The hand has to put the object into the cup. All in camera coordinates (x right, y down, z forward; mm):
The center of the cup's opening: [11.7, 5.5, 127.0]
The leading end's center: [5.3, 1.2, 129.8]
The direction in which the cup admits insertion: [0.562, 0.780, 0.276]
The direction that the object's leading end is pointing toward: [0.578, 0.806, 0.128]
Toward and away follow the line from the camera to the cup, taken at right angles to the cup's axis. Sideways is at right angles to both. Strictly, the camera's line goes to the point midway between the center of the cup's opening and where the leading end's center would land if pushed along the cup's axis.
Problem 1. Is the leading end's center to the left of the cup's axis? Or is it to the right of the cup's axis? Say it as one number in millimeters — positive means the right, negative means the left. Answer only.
-2.8
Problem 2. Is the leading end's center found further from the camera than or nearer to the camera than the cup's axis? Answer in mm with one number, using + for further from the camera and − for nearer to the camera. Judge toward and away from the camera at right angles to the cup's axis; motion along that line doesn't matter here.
4.6
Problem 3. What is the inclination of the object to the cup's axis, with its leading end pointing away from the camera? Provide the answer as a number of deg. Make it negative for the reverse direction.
-9
